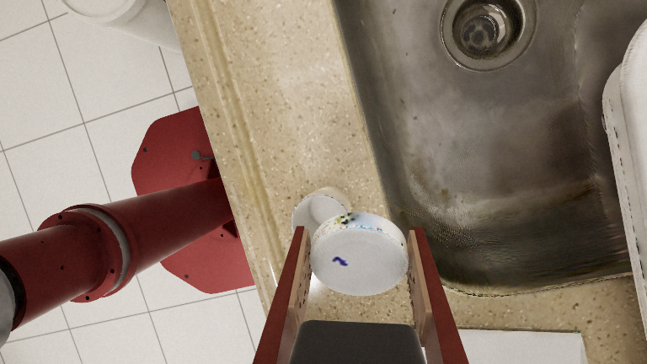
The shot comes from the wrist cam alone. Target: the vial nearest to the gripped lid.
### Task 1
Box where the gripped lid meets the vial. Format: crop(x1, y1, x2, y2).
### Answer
crop(200, 94, 470, 364)
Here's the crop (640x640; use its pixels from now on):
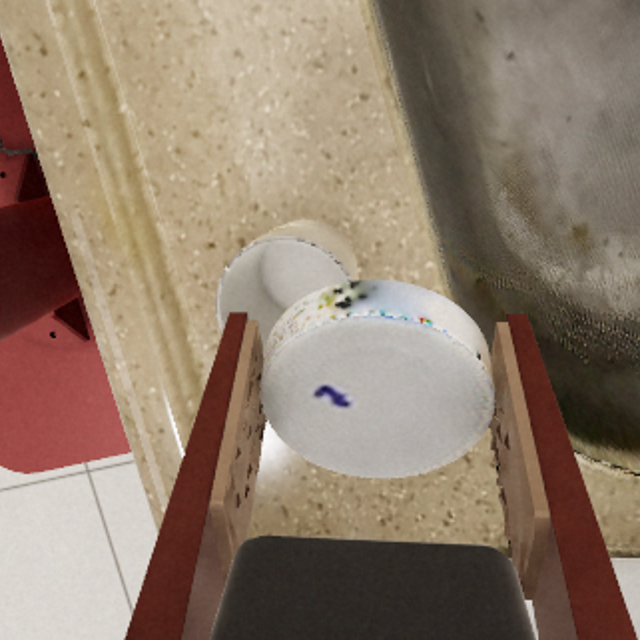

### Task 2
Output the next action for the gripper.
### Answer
Swing the gripped lid's rear end 8° left and 24° toward the camera, pivoting on its leading end. Shift the gripped lid 23 mm left and 10 mm away from the camera. Then slide it straight on.

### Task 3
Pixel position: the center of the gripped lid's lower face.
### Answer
(375,365)

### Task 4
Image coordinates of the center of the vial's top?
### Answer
(285,307)

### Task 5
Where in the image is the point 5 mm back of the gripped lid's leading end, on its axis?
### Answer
(375,385)

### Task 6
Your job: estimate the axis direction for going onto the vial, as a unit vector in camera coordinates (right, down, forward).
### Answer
[0.13, -0.12, 0.98]

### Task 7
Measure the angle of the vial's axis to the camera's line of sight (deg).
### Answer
17

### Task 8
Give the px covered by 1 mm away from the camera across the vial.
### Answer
3.6

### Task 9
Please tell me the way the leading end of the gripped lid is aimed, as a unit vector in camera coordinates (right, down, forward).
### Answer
[0.09, -0.54, 0.84]

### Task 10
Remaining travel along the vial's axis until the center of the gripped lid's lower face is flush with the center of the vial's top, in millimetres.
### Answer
53 mm

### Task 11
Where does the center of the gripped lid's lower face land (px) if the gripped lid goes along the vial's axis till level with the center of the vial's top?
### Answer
(379,297)

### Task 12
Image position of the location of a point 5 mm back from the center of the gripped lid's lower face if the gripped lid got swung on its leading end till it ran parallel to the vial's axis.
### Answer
(375,374)

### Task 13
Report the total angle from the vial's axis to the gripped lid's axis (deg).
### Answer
26
